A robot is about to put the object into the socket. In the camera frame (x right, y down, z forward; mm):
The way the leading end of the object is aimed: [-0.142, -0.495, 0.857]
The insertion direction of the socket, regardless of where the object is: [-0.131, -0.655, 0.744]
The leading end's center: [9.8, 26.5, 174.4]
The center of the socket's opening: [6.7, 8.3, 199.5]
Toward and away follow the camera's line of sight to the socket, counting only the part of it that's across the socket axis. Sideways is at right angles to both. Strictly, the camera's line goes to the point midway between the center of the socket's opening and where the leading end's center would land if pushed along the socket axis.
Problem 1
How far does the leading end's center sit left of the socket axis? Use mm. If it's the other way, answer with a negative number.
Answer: 0.4

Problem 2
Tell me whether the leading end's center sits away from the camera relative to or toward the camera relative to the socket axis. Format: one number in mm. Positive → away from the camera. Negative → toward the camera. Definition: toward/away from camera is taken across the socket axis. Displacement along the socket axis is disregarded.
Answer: -3.0

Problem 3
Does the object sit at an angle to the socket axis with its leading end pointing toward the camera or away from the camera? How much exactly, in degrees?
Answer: 10.9° away

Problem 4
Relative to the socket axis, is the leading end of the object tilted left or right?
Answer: Left
